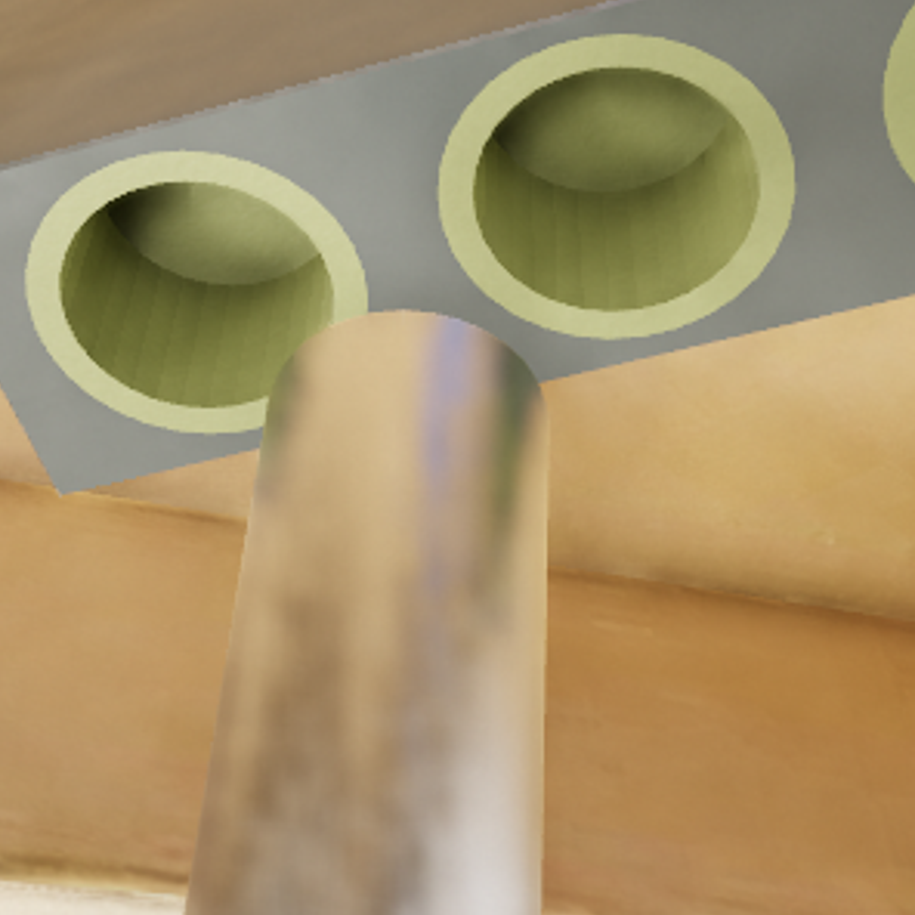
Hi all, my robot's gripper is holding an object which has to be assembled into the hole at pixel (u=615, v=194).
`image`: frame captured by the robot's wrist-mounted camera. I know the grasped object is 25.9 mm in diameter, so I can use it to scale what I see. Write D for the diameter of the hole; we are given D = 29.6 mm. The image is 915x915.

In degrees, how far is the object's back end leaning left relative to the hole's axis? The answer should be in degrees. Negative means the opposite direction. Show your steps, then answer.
Leading end at (409, 406)
50 mm back along its center line: (368, 872)
If it were straight, that would be at (383, 825)
The difference has a component of 18.0 px left
At about 13.56 px/mm, that's 18.0 / 13.56 = 1.3 mm
Its back end leans asin(1.3 / 50) = 1° that way, so its leading end points right
Answer: 1
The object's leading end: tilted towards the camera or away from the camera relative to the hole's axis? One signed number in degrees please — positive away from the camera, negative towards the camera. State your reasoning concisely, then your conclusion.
If it were straight, the object would be seen about 38° from end-on
It's seen about 44° from end-on
Its back end leans 44 - 38 = 6° away from the camera, so its leading end points towards the camera
Answer: -6
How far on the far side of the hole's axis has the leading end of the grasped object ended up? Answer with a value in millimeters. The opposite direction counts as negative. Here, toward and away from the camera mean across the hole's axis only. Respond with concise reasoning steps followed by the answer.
Leading end at (409, 406), hole at (615, 194)
Gap along the axis ≈ 30.7 mm
Pushed straight in, it lands at (420, 227)
Its miss has a component of 31.2 px away from the camera
Scale that way ≈ 8.12 px/mm
Offset = 31.2 / 8.12 = 3.8 mm
Answer: 3.8
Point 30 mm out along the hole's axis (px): (630, 366)
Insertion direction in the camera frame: [0.02, -0.57, 0.82]
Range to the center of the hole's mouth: 21.4 cm
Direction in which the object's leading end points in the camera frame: [0.05, -0.66, 0.75]
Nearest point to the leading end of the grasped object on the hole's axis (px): (630, 371)
